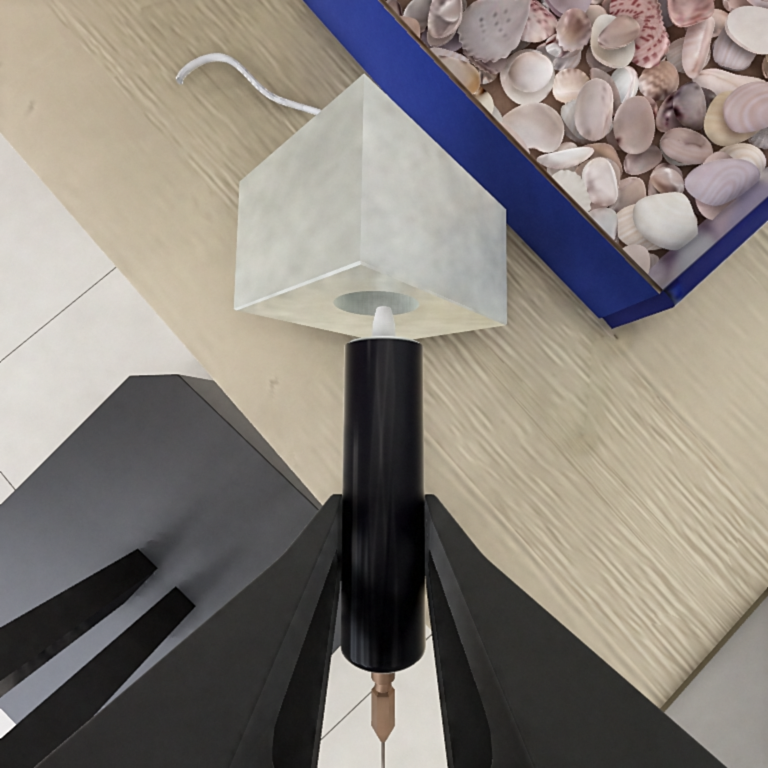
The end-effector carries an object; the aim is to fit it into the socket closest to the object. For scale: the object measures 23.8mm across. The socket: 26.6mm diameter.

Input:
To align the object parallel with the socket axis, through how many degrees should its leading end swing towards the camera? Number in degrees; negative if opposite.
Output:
1.5

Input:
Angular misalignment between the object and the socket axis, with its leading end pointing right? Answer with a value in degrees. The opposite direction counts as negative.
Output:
-0.8

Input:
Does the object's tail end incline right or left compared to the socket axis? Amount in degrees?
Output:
right, 0.8°

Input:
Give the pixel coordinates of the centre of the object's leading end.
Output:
(383, 308)

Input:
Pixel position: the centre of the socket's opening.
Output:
(376, 304)

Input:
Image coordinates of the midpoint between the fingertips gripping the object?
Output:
(383, 510)

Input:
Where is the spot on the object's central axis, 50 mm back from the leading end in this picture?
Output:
(383, 475)

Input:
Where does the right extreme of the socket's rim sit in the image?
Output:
(419, 305)

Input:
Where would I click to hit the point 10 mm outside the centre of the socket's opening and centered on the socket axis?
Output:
(375, 336)

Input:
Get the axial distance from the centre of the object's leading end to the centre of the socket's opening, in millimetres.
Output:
2 mm

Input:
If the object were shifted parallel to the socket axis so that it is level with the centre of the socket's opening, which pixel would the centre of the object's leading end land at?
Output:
(383, 303)

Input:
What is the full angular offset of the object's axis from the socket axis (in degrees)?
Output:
1.7°
